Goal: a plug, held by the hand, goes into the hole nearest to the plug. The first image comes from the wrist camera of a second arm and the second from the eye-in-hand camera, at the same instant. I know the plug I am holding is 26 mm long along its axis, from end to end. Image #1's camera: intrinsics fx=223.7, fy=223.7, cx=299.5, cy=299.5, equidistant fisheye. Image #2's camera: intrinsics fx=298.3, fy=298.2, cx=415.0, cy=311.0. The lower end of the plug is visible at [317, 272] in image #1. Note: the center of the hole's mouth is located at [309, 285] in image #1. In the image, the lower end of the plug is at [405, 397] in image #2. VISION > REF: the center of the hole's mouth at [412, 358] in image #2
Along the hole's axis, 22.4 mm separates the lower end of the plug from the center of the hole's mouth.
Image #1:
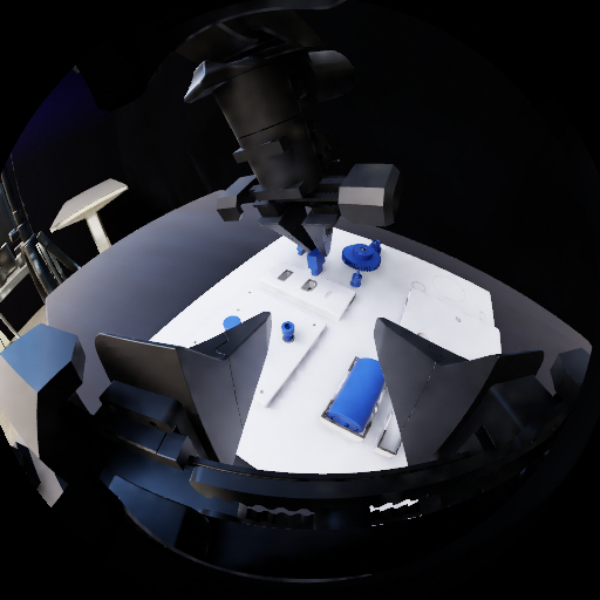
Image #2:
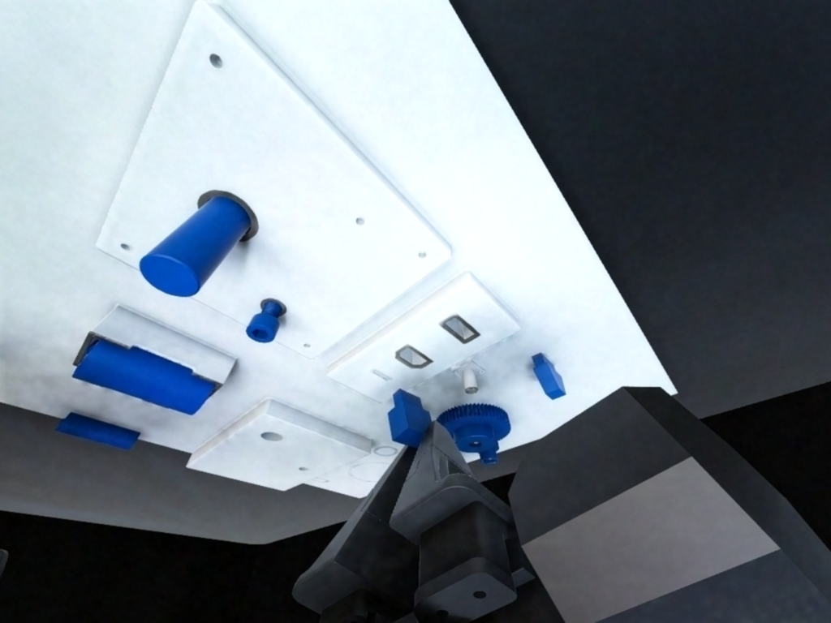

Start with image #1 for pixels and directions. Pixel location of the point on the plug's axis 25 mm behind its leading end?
[315, 253]

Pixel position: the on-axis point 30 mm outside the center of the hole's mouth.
[311, 266]

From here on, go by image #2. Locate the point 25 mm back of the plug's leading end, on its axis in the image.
[414, 436]

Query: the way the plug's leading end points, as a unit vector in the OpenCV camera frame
[-0.21, -0.58, 0.78]

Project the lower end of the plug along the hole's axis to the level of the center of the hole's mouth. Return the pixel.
[405, 365]

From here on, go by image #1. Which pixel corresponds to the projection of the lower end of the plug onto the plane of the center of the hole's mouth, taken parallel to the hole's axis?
[316, 286]

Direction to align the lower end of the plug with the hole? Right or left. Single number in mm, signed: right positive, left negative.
-8.4

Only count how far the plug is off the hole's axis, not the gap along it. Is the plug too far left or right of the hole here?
right

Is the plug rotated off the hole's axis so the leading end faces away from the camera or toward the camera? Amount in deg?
toward, 8.4°

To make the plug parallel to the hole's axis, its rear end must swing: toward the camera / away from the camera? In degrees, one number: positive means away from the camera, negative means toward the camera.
-8.4

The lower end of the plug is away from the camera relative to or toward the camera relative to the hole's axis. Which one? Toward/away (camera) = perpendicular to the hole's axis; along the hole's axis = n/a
toward

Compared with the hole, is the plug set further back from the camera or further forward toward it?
Further forward

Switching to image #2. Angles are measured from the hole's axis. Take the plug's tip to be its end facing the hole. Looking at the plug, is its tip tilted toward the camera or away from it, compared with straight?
away
